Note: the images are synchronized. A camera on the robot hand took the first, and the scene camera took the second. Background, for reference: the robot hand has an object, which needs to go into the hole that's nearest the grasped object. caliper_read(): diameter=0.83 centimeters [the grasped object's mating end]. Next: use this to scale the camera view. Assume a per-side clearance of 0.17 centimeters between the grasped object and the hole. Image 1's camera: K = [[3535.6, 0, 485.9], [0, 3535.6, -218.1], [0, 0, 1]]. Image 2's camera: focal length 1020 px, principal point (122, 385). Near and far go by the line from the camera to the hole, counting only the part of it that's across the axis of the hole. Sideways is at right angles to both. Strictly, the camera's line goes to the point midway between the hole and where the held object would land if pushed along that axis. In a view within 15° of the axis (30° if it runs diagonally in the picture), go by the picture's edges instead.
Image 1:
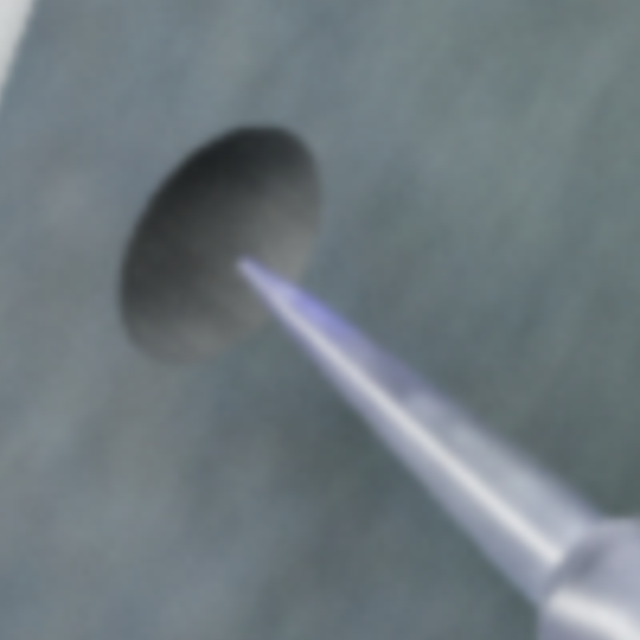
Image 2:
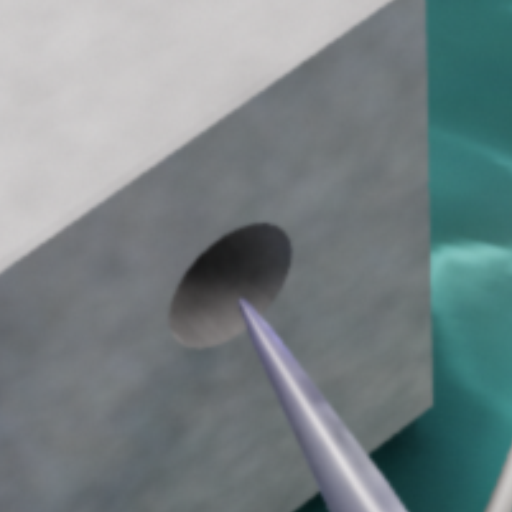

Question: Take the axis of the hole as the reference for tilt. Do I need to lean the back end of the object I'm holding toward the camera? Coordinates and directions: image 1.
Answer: Yes.

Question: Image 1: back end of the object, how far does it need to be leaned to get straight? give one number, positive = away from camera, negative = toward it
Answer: -13.0°
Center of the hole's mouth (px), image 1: (222, 245)
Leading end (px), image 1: (243, 262)
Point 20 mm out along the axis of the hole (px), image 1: (534, 458)
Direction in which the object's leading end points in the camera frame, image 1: [-0.70, -0.54, 0.47]
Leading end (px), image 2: (240, 300)
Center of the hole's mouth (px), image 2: (231, 288)
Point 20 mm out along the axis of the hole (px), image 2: (414, 460)
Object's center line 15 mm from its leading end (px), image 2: (338, 464)
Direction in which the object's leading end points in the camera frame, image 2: [-0.40, -0.80, 0.44]
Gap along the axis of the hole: 1.3 mm
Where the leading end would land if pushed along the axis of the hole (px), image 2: (230, 290)
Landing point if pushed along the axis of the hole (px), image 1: (224, 249)

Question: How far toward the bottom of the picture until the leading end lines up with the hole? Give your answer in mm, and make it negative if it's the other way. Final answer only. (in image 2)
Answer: -0.2

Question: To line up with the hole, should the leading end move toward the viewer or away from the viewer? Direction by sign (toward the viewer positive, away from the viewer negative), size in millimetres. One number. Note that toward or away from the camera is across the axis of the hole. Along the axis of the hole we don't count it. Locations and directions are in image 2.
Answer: +0.1
